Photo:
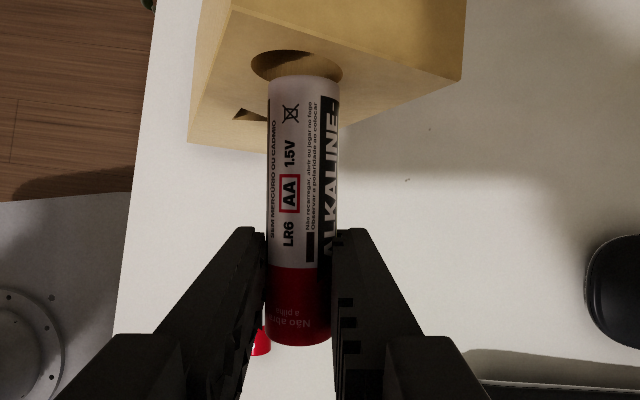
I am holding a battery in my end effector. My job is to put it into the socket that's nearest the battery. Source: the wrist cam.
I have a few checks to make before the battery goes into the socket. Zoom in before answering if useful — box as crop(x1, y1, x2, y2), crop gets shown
crop(80, 0, 470, 390)
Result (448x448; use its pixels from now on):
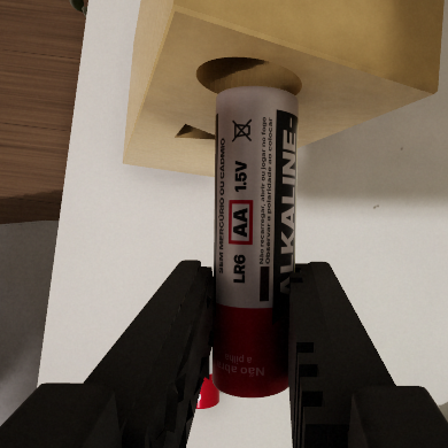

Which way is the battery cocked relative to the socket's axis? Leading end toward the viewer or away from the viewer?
toward

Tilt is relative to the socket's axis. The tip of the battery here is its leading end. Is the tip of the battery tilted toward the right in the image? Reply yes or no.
no

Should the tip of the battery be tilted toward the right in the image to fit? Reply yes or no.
yes
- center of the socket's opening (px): (249, 82)
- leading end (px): (257, 97)
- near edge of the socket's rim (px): (250, 57)
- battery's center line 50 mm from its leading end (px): (252, 386)
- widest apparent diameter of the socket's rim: 107 px
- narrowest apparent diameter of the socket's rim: 44 px
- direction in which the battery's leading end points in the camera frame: [0.02, -1.00, -0.03]
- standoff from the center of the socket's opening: 2.4 mm
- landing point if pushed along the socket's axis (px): (258, 83)
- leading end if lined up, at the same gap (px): (248, 96)
